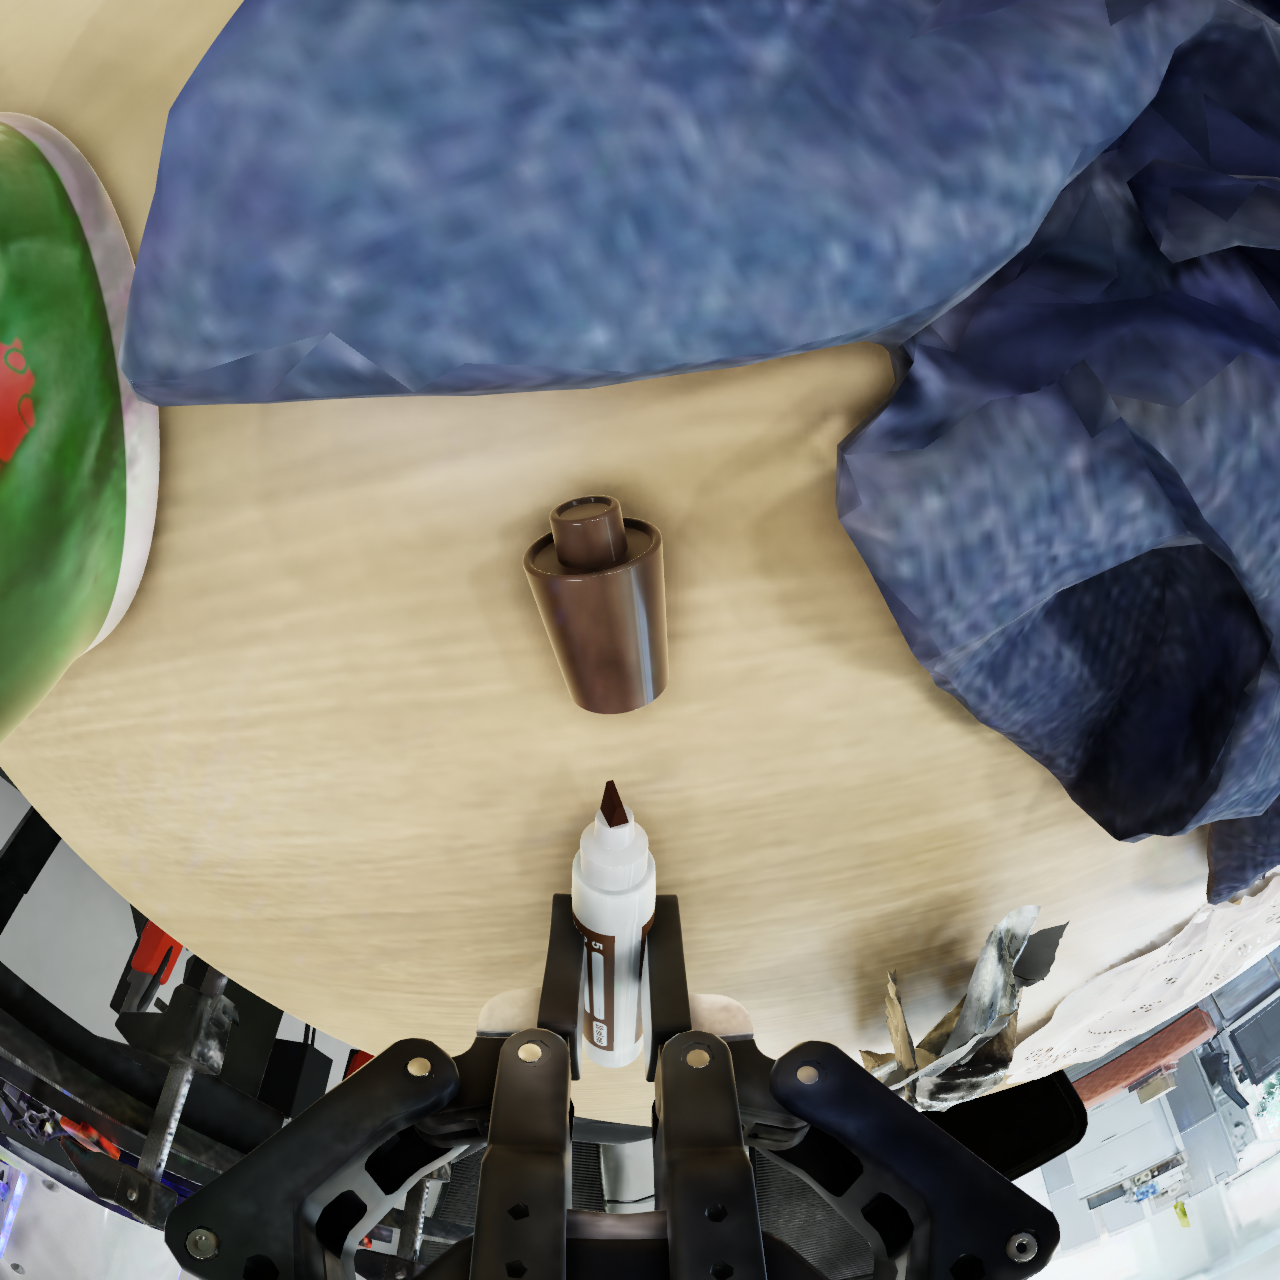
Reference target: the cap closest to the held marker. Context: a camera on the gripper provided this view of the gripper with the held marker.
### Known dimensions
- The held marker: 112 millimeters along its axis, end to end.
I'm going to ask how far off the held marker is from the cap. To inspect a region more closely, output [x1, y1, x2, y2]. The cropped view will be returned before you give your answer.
[430, 620, 750, 940]
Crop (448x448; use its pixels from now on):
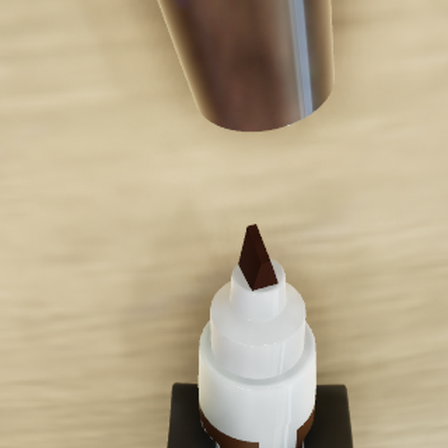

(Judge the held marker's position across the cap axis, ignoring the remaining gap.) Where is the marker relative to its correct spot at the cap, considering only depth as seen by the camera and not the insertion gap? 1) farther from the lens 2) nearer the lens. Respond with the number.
2

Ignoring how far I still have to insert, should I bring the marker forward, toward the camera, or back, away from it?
I should bring it back.
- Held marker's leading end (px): [257, 235]
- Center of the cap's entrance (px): [264, 87]
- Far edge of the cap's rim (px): [255, 52]
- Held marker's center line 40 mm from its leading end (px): [255, 416]
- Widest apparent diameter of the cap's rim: 127 px
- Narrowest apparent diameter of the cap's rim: 76 px
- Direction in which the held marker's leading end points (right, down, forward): [0.04, -0.85, -0.53]
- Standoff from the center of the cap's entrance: 19 mm
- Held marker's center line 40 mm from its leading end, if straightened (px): [302, 409]
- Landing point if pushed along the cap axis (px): [226, 110]
